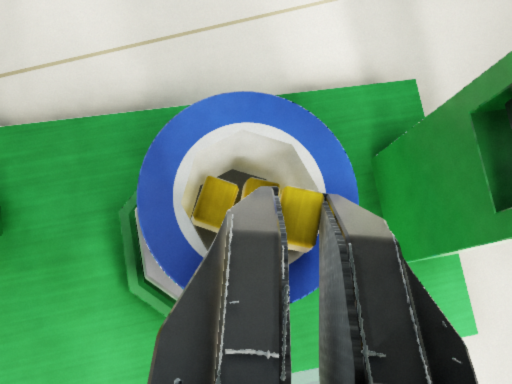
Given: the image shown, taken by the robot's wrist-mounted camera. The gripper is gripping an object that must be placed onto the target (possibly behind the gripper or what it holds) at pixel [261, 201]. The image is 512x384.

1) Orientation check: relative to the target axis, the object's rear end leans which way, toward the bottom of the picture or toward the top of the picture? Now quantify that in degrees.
Up, 1°

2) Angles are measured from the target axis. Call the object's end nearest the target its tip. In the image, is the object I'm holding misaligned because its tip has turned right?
Yes

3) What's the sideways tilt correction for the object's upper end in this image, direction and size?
Right, 8°

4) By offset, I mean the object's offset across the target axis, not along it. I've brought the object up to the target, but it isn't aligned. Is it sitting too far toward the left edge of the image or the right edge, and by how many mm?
The right edge, 4.4 mm

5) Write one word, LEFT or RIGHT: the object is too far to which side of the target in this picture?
RIGHT

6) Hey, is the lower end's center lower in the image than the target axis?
Yes

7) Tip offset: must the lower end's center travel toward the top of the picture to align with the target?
Yes

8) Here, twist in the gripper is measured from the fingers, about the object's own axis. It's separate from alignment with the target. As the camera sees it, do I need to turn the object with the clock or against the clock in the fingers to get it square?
against

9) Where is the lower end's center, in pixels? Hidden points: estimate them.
(295, 223)

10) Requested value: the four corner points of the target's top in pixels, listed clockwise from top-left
(247, 174), (282, 182), (274, 229), (239, 222)

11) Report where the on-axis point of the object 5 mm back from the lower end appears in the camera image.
(298, 218)

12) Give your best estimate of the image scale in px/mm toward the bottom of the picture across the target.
4.3

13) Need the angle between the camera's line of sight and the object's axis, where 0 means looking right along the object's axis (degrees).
11°

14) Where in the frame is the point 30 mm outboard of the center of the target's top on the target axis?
(288, 168)

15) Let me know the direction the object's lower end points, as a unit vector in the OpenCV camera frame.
[-0.02, 0.23, 0.97]

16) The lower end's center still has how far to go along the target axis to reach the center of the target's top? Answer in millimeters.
Hard to tell when looking along the axis: probably 5 to 18 mm. A side view would help.

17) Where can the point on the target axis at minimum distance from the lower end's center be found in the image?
(273, 186)

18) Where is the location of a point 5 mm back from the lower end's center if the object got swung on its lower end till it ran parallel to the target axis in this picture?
(301, 219)

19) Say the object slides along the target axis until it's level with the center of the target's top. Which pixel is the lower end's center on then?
(280, 234)
